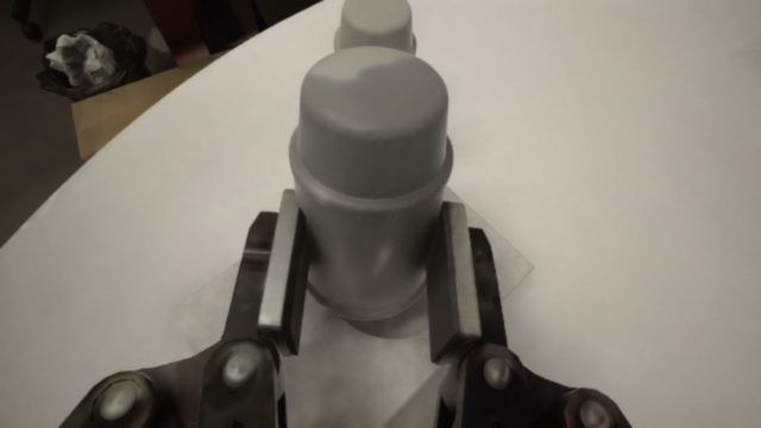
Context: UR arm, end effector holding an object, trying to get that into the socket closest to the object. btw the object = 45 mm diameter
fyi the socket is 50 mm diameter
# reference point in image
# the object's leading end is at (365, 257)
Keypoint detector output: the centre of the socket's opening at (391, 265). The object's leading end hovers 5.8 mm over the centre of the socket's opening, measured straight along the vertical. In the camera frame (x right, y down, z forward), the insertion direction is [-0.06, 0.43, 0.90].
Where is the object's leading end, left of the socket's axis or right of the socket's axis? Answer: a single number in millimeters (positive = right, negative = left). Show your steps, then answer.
Lower end at (365, 257), socket at (391, 265)
Gap along the axis ≈ 5.8 mm
Pushed straight in, it lands at (365, 263)
Its miss has a component of 26.5 px left
Scale that way ≈ 2.82 px/mm
Offset = 26.5 / 2.82 = 9.4 mm
=> -9.4
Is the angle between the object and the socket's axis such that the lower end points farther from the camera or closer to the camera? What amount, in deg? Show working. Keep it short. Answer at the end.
If it were straight, the object would be seen about 19° from end-on
It's seen about 29° from end-on
Its upper end leans 29 - 19 = 10° farther from the camera, so its lower end points closer to the camera
=> closer, 10°
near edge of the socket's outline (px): (380, 338)
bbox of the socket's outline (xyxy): [321, 203, 461, 338]
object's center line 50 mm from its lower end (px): (374, 151)
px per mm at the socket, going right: 2.8
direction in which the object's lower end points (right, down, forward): [-0.07, 0.59, 0.81]
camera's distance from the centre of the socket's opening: 13.3 cm
